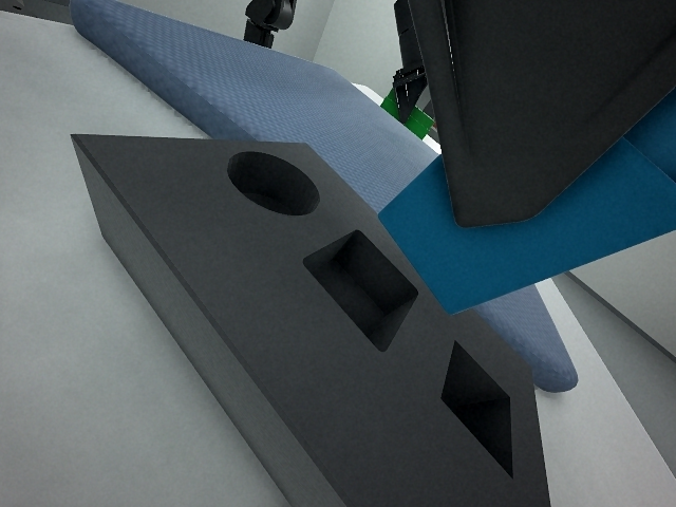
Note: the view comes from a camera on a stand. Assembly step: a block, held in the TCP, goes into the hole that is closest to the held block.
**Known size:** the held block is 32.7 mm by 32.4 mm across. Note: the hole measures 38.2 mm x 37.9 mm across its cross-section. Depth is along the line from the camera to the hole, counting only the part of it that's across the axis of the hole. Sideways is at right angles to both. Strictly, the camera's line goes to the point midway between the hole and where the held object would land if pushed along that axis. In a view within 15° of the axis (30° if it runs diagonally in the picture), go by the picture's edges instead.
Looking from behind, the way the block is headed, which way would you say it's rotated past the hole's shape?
Clockwise.
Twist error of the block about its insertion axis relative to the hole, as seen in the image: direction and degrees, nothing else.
clockwise 9°
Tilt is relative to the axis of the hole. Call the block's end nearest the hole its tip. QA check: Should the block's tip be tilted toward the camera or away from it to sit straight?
The tip should be tilted 2° toward the camera.
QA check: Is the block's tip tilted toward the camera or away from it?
The tip is tilted 2° away from the camera.
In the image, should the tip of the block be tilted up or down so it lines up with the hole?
down
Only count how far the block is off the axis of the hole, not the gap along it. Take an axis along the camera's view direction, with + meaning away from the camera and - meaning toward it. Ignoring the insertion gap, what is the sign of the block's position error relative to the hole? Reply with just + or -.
+
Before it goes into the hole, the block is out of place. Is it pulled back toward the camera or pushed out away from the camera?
Pushed out
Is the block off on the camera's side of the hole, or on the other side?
the other side
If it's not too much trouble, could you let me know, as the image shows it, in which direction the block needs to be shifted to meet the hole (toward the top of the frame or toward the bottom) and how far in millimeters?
Toward the top of the frame, 6.1 mm
